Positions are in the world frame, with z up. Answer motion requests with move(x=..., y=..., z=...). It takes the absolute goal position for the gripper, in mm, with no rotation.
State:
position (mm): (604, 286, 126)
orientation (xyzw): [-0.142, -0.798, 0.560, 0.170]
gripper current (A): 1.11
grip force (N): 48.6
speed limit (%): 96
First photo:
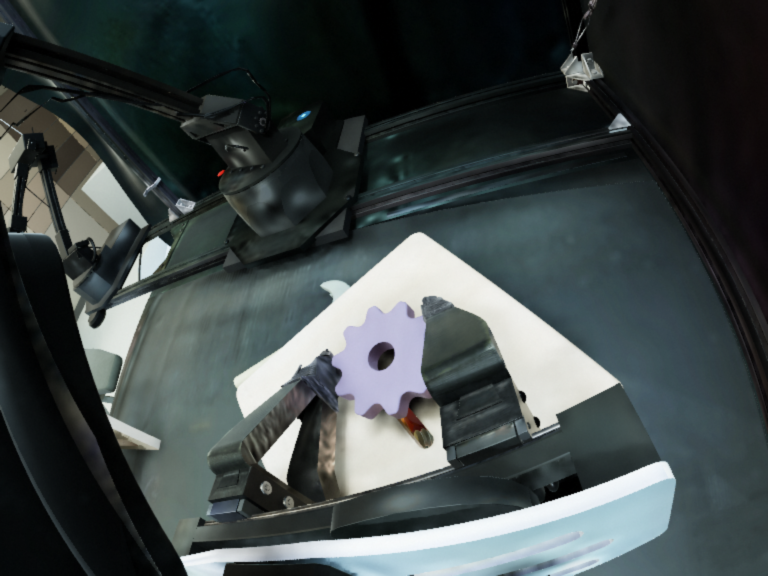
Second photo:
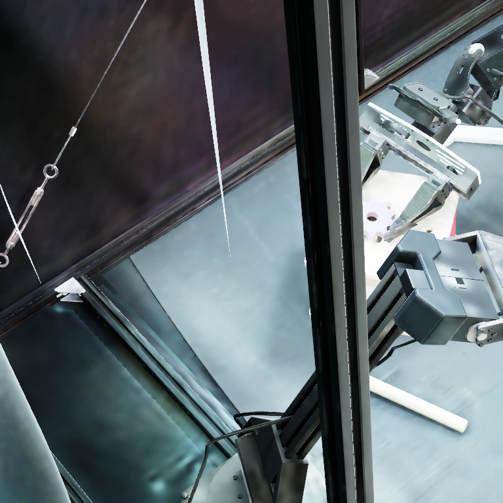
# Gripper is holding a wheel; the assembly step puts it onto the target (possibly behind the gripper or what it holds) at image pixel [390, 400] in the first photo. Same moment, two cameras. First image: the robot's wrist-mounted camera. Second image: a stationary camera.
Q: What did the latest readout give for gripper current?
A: 1.11 A
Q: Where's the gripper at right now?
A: (604, 286, 126)
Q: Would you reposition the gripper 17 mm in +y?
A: move(x=604, y=303, z=126)
